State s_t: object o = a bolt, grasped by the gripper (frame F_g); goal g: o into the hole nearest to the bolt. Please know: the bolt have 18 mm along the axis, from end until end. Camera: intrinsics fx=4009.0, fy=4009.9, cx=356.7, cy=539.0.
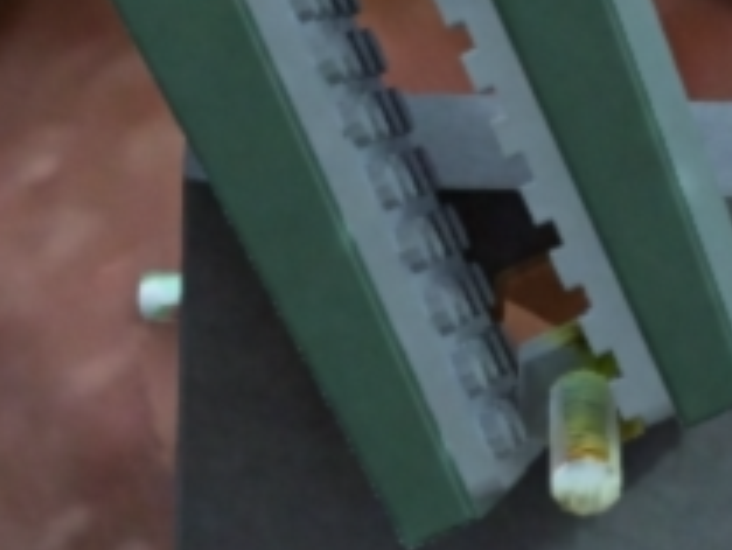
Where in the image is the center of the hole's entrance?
[574, 317]

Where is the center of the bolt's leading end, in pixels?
[580, 377]

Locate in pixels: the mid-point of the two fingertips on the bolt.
[578, 400]

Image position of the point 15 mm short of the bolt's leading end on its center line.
[596, 467]

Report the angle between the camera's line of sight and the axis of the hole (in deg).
22 degrees

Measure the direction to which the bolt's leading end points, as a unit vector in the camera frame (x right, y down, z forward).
[-0.01, -0.39, 0.92]

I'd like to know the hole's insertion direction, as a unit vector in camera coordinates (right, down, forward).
[-0.02, -0.41, 0.91]

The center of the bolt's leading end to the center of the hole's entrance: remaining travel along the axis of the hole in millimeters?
14 mm

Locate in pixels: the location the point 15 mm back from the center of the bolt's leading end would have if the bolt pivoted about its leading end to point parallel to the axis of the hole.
[599, 473]

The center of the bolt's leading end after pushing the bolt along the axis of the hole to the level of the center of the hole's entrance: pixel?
[564, 296]

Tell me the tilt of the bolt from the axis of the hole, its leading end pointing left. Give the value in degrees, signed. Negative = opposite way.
-1

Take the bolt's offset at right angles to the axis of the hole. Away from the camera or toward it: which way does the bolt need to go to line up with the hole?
away

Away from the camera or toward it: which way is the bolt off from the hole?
toward

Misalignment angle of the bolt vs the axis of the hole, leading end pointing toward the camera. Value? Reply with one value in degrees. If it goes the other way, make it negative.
-1
